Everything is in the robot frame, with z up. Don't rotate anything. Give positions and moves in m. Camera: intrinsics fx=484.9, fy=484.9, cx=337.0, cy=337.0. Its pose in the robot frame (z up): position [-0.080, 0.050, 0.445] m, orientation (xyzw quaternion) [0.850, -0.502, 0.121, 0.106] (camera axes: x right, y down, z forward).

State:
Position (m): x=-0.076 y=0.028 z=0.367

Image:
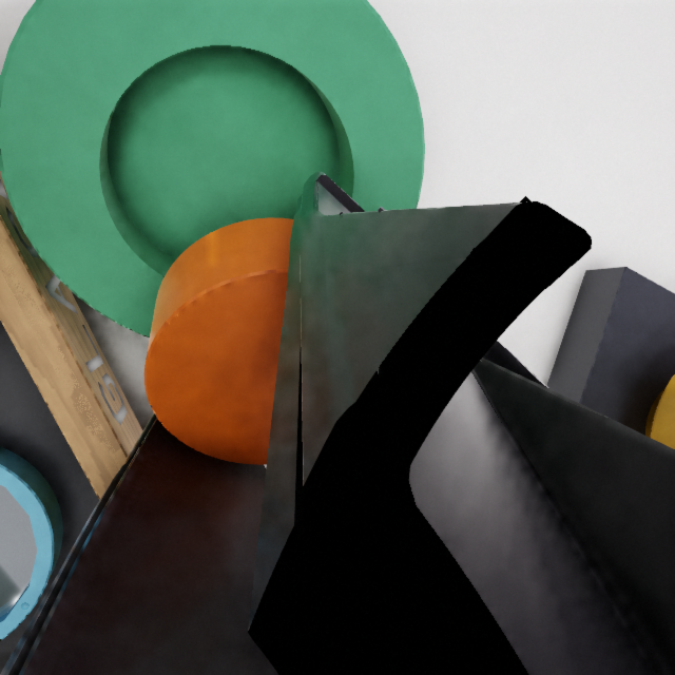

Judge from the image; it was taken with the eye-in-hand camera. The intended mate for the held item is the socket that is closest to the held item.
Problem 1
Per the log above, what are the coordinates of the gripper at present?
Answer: x=-0.076 y=0.028 z=0.367
